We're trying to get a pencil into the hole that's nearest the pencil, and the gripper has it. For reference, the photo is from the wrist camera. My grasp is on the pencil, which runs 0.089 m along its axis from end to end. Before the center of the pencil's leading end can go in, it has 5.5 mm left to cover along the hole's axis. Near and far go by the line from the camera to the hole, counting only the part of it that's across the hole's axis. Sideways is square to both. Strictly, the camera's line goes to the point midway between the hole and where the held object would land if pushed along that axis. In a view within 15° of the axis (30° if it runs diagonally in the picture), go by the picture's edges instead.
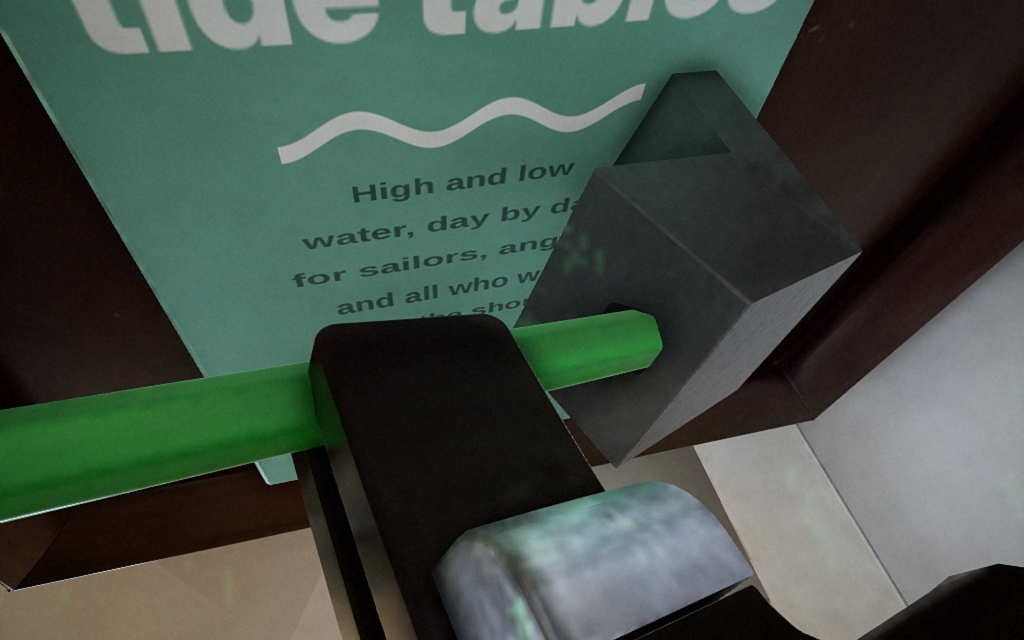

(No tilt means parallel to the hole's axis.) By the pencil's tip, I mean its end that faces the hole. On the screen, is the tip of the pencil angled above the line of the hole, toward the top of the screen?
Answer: No

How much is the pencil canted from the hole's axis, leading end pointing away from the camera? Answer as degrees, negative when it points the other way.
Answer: -5

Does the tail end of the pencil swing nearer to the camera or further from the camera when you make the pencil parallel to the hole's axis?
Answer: nearer

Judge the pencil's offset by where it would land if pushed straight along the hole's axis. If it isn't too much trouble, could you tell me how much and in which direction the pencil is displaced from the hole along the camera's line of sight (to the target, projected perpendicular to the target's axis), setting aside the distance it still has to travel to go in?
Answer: 7 mm toward the camera

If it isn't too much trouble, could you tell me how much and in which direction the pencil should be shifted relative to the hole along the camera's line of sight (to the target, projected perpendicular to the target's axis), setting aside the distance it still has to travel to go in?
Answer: 7 mm away from the camera

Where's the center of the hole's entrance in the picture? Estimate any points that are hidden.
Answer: (625, 338)

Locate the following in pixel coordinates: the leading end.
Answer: (640, 338)

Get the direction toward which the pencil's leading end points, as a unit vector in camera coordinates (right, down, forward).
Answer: [0.80, -0.12, 0.59]

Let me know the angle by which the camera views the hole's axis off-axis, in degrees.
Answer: 39

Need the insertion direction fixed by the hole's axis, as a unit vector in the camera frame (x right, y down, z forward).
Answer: [0.71, -0.23, 0.67]

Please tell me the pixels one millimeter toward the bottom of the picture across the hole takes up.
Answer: 6.1

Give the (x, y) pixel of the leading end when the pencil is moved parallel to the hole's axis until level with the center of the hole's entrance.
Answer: (661, 329)
